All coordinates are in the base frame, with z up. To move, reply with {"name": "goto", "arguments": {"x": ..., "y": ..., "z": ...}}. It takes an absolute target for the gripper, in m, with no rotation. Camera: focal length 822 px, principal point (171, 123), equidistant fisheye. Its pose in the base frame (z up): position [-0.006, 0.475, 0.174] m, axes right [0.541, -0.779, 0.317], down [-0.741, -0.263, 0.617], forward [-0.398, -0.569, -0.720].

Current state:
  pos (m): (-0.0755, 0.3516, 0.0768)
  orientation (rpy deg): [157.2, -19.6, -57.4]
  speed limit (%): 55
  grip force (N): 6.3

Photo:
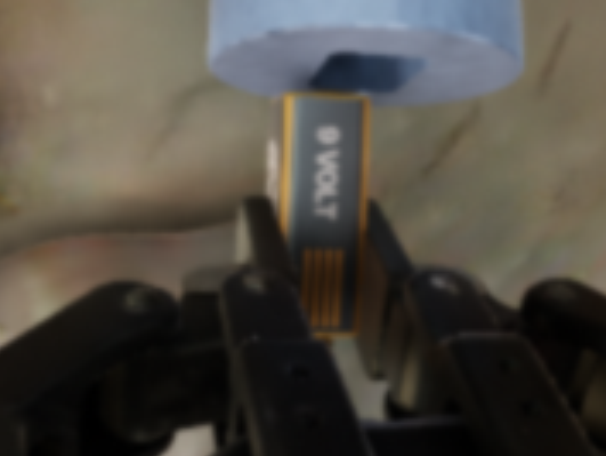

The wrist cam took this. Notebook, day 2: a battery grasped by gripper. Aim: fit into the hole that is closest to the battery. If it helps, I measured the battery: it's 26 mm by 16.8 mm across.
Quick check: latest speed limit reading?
55%
